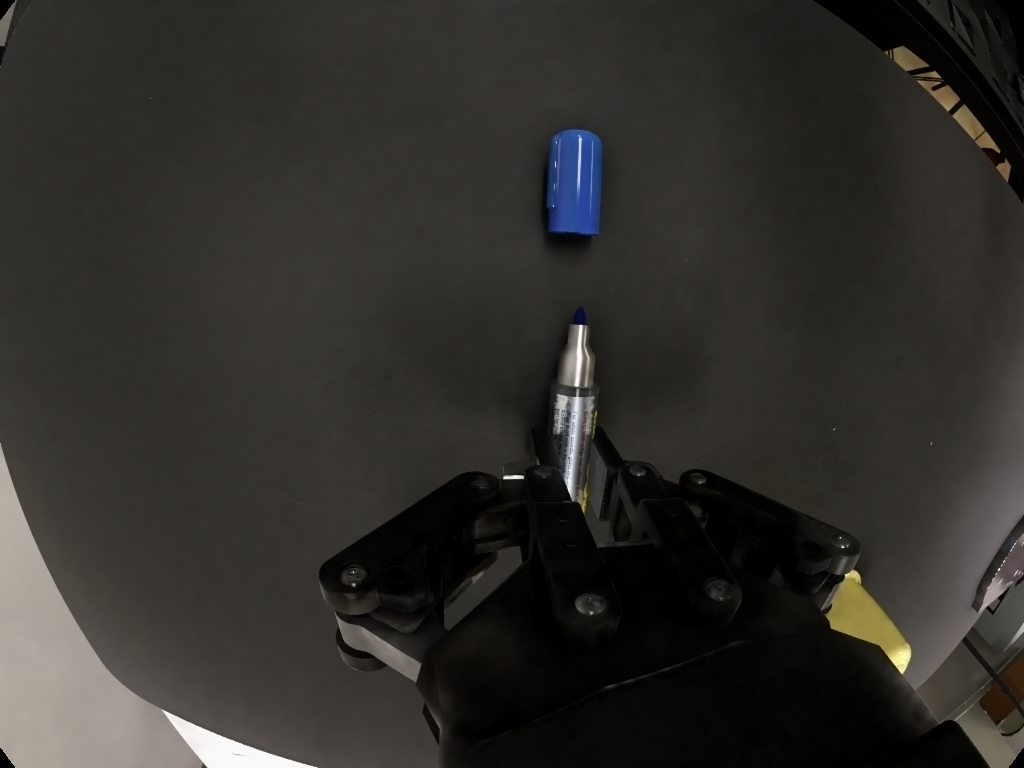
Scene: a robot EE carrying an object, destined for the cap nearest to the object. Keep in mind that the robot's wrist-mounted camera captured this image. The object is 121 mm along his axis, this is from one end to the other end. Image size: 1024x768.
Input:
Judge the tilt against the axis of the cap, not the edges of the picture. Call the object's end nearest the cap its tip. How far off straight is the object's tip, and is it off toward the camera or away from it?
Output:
6°, away from the camera
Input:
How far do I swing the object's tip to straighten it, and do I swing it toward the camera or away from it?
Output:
6°, toward the camera
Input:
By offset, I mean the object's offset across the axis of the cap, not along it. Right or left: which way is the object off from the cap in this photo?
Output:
It's off to the right.
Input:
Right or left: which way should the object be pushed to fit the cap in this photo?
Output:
It should be pushed to the left.
